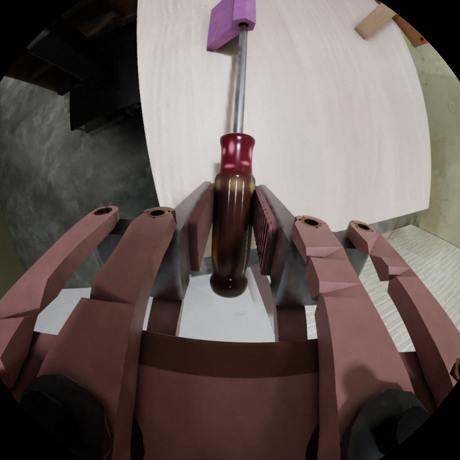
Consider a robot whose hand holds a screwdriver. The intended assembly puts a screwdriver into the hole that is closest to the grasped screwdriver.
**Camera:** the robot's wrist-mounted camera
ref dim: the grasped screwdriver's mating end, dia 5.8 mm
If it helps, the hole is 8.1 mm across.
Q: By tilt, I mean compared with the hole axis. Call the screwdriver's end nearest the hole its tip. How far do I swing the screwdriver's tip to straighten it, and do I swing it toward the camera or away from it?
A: 10°, toward the camera
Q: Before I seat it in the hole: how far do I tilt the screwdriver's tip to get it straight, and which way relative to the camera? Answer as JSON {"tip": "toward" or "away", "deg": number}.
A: {"tip": "toward", "deg": 10}
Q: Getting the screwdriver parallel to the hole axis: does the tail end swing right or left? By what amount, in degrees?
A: 0 degrees
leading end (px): (243,26)
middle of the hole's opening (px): (243,25)
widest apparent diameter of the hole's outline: 11 px
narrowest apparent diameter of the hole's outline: 6 px
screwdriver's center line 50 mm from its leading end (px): (241,67)
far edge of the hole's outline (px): (243,28)
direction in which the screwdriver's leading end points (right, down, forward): [0.06, -0.99, -0.16]
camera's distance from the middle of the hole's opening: 17.5 cm
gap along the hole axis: 0.0010 m
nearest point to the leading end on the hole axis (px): (243,26)
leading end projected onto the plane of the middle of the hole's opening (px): (243,25)
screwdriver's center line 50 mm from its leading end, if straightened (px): (241,74)
